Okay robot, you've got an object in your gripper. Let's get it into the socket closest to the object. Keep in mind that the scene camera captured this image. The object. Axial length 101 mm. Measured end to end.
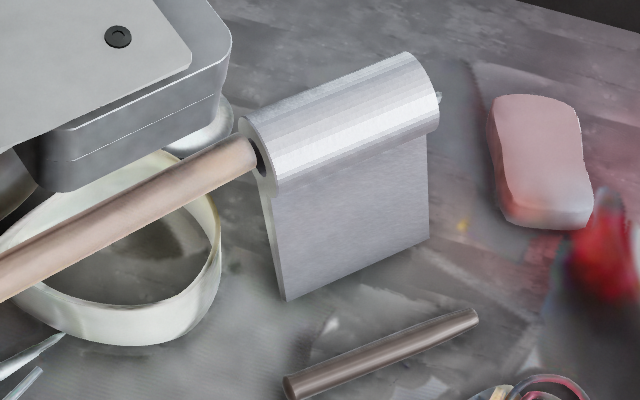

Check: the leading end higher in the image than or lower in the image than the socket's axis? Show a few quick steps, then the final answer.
Leading end at (245, 150), socket at (256, 157)
Gap along the axis ≈ 4.0 mm
Pushed straight in, it lands at (258, 144)
Its miss has a component of 11.5 px up in the image
Scale that way ≈ 3.59 px/mm
Offset = 11.5 / 3.59 = 3.2 mm
Final answer: Higher
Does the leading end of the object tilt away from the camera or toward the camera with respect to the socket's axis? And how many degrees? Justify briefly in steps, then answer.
If it were straight, the object would be seen about 77° from end-on
It's seen about 67° from end-on
Its back end leans 77 - 67 = 10° toward the camera, so its leading end points away from the camera
Final answer: Away, 10 degrees
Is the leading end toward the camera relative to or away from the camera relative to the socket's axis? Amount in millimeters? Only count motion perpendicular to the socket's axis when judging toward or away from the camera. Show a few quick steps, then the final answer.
Leading end at (245, 150), socket at (256, 157)
Gap along the axis ≈ 4.0 mm
Pushed straight in, it lands at (258, 144)
Its miss has a component of 6.1 px toward the camera
Scale that way ≈ 0.86 px/mm
Offset = 6.1 / 0.86 = 7.1 mm
Final answer: Toward, 7.1 mm
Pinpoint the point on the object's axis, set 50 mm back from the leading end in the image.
(87, 232)
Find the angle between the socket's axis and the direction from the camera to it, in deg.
76 degrees
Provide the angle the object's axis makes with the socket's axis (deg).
11 degrees
